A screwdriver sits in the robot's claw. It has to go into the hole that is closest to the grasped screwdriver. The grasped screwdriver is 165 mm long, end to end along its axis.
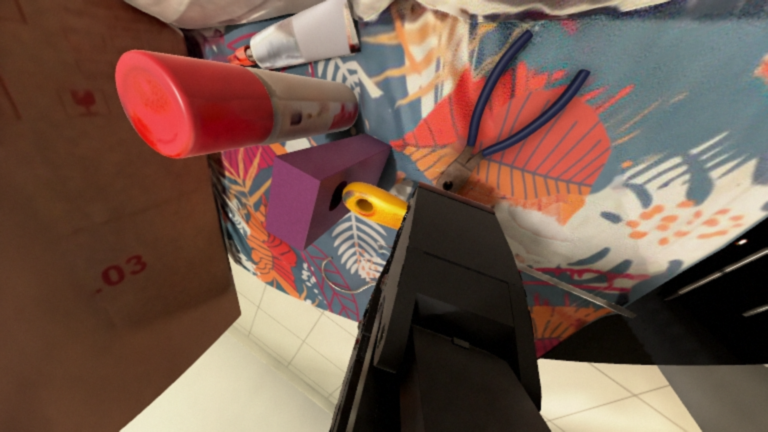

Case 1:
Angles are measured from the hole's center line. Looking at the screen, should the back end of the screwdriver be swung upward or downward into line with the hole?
downward
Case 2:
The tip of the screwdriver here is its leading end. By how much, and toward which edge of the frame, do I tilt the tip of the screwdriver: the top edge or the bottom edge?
5° toward the top edge
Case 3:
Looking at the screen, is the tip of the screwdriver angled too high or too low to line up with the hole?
Too low
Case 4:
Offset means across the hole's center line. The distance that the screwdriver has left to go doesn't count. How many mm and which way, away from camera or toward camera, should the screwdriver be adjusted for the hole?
3.2 mm away from the camera.
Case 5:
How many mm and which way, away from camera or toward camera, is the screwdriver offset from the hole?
3.2 mm toward the camera.
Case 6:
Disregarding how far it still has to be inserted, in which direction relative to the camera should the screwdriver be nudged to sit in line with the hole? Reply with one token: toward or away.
away
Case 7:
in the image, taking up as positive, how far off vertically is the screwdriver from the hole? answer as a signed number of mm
+4.4 mm
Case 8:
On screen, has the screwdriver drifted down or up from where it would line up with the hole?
Up
